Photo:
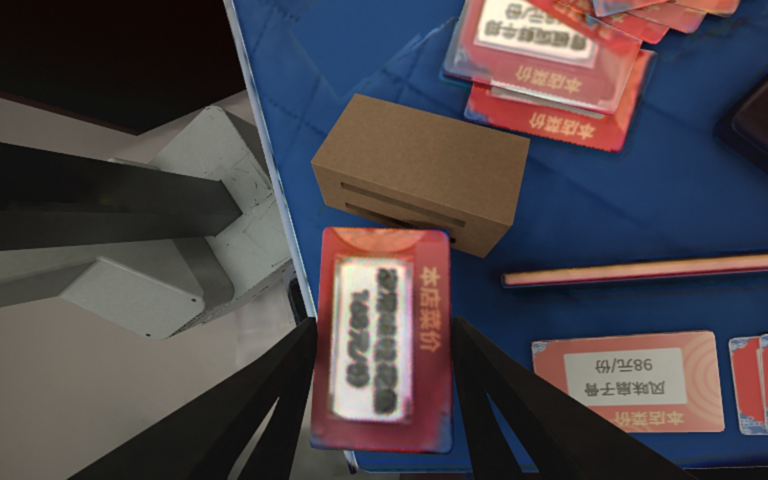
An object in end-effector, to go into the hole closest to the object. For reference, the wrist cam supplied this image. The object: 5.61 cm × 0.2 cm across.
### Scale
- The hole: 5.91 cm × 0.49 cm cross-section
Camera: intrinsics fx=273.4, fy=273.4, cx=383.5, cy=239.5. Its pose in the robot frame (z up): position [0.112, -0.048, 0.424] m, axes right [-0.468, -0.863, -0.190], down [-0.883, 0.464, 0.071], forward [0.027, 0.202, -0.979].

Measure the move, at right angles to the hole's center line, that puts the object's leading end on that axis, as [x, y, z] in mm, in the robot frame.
[-0.4, -3.1, 3.2]
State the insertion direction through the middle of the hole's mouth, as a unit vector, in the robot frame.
[0.58, -0.62, -0.53]
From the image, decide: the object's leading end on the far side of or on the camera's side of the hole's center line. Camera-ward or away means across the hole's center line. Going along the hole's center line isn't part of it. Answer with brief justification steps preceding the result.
Leading end at (386, 227), hole at (400, 204)
Gap along the axis ≈ 11.8 mm
Pushed straight in, it lands at (395, 206)
Its miss has a component of 4.8 px away from the camera
Scale that way ≈ 1.16 px/mm
Offset = 4.8 / 1.16 = 4.1 mm
=> Far side
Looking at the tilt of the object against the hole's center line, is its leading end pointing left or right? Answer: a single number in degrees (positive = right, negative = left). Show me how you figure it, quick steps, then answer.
Leading end at (386, 227)
50 mm back along its center line: (383, 346)
If it were straight, that would be at (337, 338)
The difference has a component of 46.9 px right
At about 2.55 px/mm, that's 46.9 / 2.55 = 18.4 mm
Its rear end leans asin(18.4 / 50) = 22° that way, so its leading end points left
=> -22
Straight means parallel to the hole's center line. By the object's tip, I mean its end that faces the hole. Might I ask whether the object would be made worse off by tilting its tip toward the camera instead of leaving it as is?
Yes
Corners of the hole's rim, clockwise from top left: (340, 181), (466, 222), (463, 227), (341, 188)
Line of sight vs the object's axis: 77°
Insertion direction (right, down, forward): [0.36, -0.84, 0.41]
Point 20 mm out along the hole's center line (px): (384, 241)
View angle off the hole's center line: 58°
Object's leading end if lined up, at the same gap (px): (391, 225)
